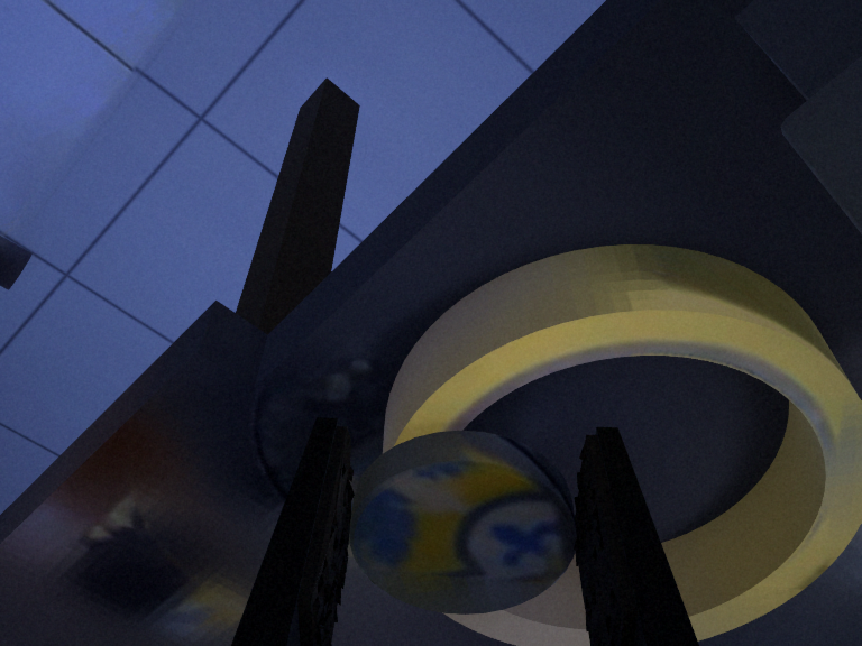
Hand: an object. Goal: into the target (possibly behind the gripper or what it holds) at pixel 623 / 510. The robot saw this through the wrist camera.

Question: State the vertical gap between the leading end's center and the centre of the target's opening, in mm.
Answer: 2 mm
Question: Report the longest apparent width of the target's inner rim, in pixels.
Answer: 402 px
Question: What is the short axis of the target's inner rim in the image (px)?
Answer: 269 px
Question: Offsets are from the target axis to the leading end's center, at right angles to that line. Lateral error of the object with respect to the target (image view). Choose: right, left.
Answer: Left
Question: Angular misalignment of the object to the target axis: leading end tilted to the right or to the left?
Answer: right
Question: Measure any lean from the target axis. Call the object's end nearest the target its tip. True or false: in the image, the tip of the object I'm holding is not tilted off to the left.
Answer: True
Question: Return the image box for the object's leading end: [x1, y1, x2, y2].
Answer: [357, 425, 569, 572]
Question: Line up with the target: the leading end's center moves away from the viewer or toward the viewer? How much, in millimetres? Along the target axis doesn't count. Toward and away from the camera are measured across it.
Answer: away, 10 mm
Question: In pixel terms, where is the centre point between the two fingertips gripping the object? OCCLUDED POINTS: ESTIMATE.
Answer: (464, 480)
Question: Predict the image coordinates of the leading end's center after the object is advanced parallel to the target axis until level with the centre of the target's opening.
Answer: (462, 496)
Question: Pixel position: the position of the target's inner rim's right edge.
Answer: (826, 487)
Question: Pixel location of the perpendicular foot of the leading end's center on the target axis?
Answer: (625, 517)
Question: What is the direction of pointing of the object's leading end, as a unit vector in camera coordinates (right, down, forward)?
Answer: [0.03, -0.58, 0.81]
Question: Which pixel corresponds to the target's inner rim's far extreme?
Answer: (630, 629)
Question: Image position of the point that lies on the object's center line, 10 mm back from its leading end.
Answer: (462, 542)
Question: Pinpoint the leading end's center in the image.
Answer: (462, 504)
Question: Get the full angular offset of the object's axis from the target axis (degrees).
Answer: 1.8°
